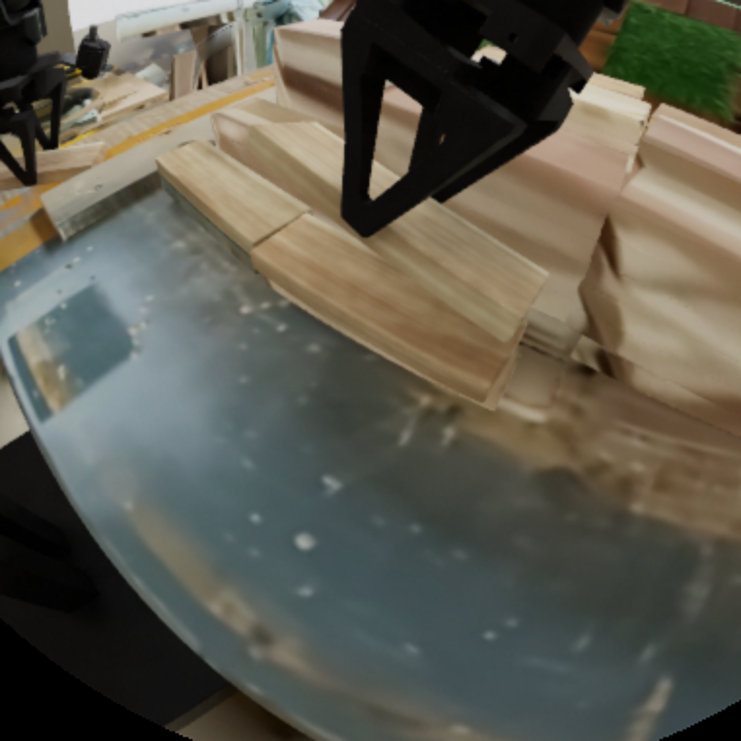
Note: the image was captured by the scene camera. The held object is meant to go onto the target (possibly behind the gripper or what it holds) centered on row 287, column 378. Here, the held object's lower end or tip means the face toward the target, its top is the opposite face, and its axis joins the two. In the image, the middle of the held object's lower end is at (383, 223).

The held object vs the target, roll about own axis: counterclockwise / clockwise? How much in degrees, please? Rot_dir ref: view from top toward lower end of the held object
clockwise, 1 deg
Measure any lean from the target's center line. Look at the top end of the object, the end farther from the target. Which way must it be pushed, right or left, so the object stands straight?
Left
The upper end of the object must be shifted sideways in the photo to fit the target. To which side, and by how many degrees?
Left, 21°
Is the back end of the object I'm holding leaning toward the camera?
No.
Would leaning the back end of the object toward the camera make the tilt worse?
No
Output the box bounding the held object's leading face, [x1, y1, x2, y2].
[243, 142, 536, 345]
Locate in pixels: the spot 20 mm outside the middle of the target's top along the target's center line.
(377, 258)
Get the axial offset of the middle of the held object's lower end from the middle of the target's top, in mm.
41.4 mm
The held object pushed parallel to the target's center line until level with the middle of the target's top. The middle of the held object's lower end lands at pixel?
(382, 286)
